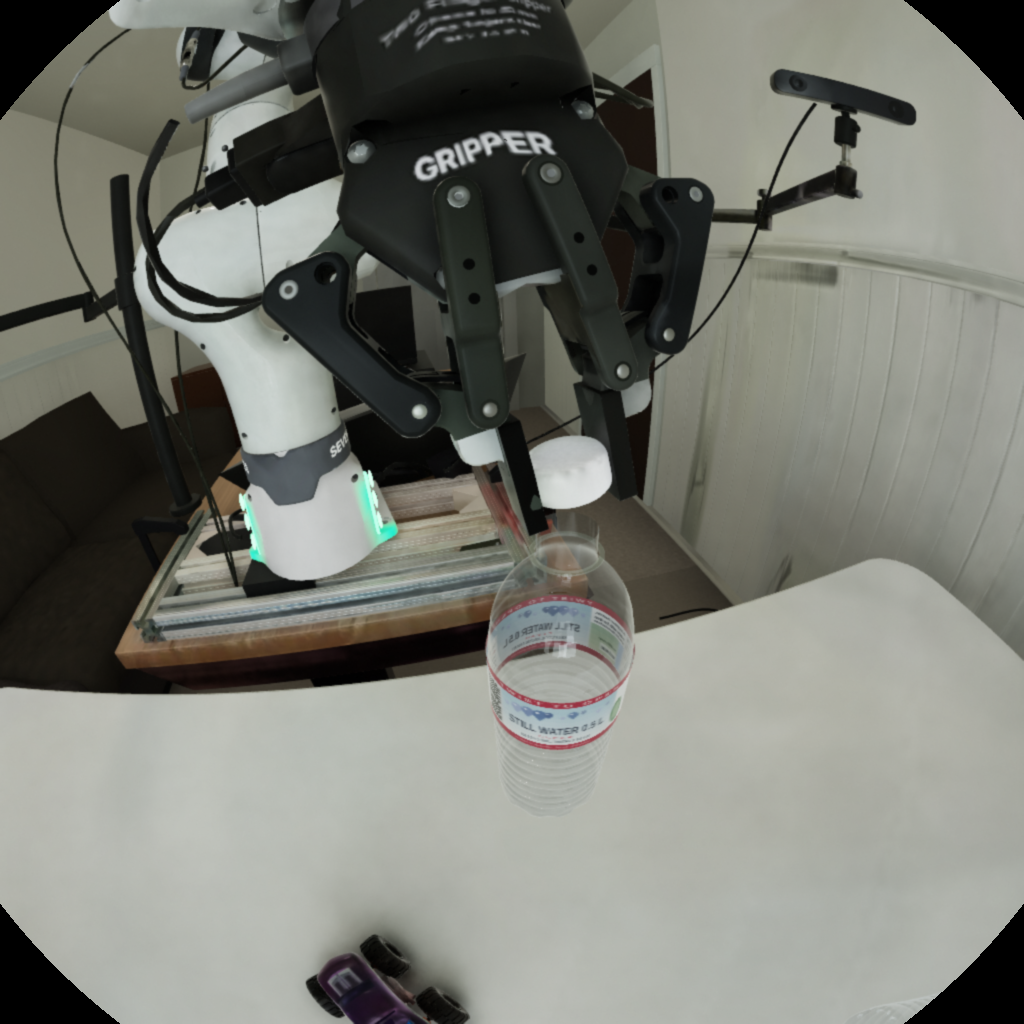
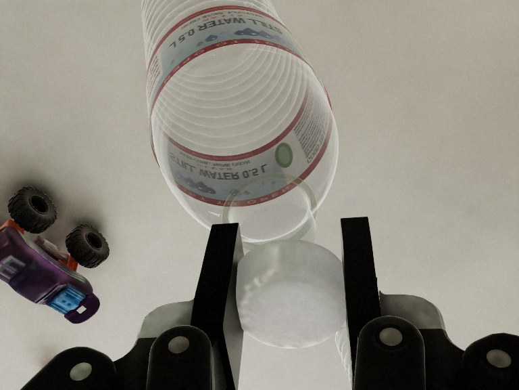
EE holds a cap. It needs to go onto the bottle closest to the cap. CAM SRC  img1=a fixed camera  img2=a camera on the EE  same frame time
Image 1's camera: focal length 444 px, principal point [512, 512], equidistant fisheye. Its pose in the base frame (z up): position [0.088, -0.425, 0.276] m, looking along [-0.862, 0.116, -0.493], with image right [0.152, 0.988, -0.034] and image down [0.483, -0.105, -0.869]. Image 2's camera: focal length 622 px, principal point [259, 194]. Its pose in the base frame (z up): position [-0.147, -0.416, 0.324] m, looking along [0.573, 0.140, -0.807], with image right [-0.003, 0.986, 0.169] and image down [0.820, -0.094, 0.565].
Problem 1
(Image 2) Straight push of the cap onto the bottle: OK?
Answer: Not yet. Tilt the cap's rear end 13° to the right, pivoting on its leading end. Then slide it straight on.
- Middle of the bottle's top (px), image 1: [567, 527]
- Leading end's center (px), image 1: [569, 484]
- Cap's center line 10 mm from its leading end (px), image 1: [564, 458]
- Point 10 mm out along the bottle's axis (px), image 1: [568, 502]
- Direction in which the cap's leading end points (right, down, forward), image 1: [0.24, 0.80, 0.55]
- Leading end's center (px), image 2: [290, 279]
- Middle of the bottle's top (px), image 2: [276, 236]
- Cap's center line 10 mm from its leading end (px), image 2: [290, 309]
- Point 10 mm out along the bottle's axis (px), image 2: [284, 259]
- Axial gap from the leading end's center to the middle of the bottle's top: 17.1 mm
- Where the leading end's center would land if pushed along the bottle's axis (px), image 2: [277, 237]
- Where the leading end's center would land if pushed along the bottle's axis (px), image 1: [568, 528]
